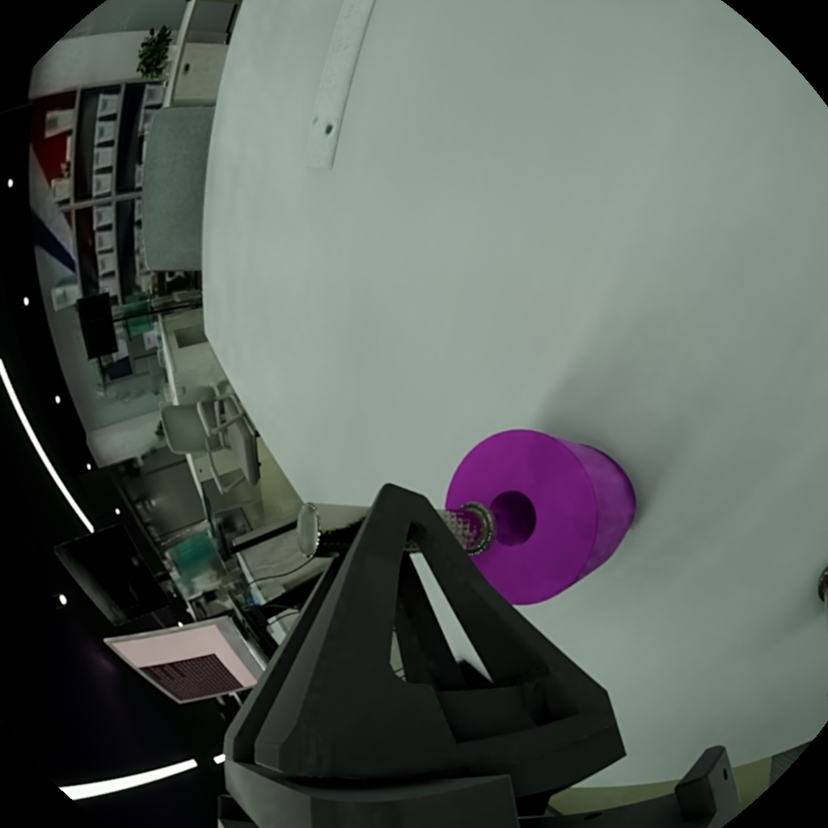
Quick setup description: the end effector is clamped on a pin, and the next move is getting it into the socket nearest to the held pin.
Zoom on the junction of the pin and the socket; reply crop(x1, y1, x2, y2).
crop(250, 370, 570, 690)
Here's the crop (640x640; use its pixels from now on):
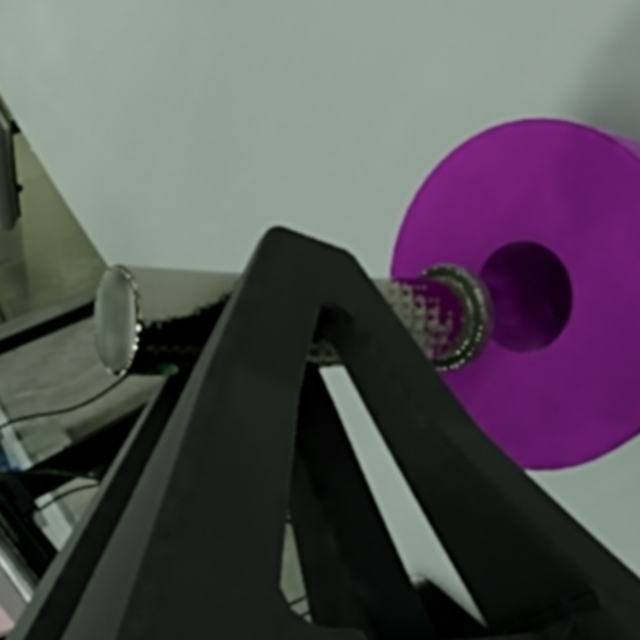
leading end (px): [452, 317]
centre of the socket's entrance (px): [521, 297]
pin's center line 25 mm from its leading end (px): [350, 321]
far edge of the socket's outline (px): [475, 303]
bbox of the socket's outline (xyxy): [475, 240, 572, 353]
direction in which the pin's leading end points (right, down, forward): [0.76, 0.19, 0.62]
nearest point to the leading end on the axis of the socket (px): [471, 303]
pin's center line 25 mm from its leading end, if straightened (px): [356, 328]
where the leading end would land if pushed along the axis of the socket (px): [504, 309]
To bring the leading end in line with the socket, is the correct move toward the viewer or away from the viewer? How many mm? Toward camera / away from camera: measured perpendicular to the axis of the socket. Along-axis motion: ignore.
4 mm toward
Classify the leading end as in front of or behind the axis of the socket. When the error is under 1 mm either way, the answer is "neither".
behind
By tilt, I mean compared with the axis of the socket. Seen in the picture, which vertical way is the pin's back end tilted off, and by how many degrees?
Up, 2.5°
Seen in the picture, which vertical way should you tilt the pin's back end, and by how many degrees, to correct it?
Down, 2.5°
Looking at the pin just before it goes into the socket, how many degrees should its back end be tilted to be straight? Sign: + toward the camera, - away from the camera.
+3.2°
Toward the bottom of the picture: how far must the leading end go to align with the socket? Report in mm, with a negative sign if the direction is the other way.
-2
